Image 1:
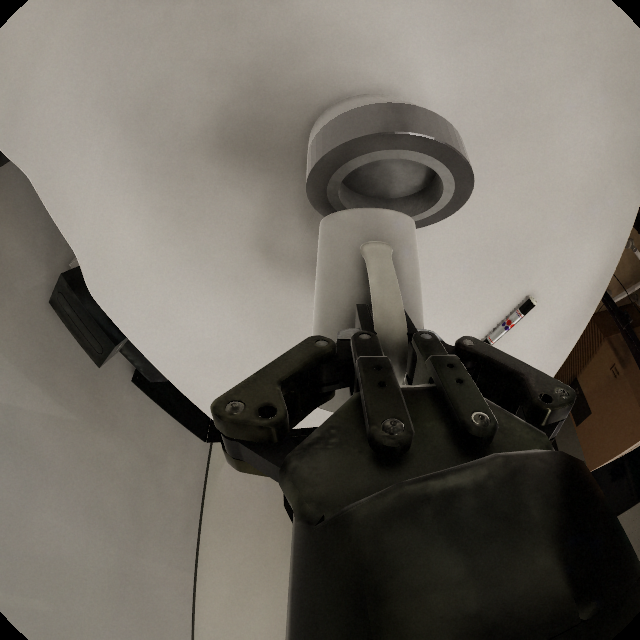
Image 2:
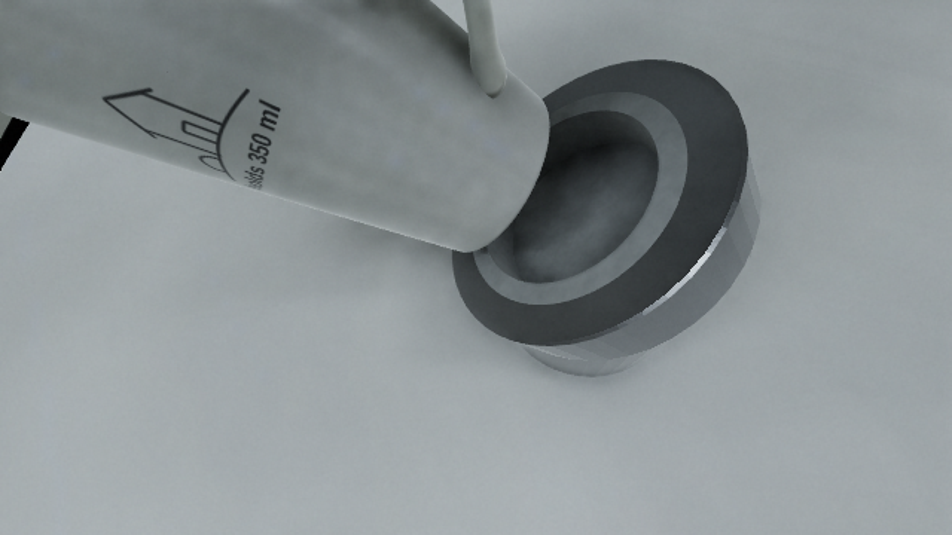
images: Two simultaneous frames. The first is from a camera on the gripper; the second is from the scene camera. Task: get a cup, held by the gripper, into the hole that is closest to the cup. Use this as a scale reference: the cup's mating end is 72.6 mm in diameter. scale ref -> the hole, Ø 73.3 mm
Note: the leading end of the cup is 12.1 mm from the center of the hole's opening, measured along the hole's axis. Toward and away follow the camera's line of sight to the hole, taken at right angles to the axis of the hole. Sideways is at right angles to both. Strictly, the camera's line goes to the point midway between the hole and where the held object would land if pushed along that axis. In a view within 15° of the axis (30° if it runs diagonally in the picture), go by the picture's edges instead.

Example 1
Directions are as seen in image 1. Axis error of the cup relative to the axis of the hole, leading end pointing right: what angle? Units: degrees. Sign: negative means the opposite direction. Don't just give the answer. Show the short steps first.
Leading end at (367, 224)
50 mm back along its center line: (368, 291)
If it were straight, that would be at (370, 288)
The difference has a component of 3.0 px left
At about 1.43 px/mm, that's 3.0 / 1.43 = 2.1 mm
Its rear end leans asin(2.1 / 50) = 2° that way, so its leading end points right
Answer: 2

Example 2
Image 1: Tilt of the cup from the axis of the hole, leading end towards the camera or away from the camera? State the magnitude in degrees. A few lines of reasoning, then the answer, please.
If it were straight, the cup would be seen about 60° from end-on
It's seen about 72° from end-on
Its rear end leans 72 - 60 = 12° away from the camera, so its leading end points towards the camera
Answer: 12° towards

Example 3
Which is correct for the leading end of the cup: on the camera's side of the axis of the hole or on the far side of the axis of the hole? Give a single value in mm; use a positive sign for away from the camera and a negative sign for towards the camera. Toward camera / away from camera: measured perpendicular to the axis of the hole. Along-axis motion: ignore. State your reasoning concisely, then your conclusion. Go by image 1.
Image 1: leading end at (367, 224), hole at (391, 193)
Image 2: leading end at (490, 175), hole at (555, 194)
Let g be the gap along the axis, d the offset away from image 1's camera, and s the offset to the right in image 1
s ≈ -19.1 mm
In image 1 it looks 20.9 mm out along the axis: 0.81 g + 0.58 d + 0.03 s = 20.9
In image 2 it looks 12.8 mm across the axis (down is positive): 0.95 d + 0.32 s = 12.8
Solving: g = 12.3 mm, d = 19.9 mm
Answer: 19.9

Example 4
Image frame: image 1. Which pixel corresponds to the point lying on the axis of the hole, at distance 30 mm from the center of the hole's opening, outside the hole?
(395, 230)

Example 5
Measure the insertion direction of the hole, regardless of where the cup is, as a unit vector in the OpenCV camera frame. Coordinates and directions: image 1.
[0.01, -0.98, 0.20]

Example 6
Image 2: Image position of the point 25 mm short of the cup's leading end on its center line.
(439, 148)

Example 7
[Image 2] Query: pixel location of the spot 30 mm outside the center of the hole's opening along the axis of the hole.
(508, 149)

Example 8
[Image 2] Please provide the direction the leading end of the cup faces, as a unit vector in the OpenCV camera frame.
[0.81, 0.29, 0.51]

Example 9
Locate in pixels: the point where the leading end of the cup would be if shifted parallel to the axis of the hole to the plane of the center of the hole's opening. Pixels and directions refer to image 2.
(507, 189)

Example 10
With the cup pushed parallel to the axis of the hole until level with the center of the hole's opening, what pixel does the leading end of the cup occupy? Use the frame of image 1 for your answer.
(366, 210)
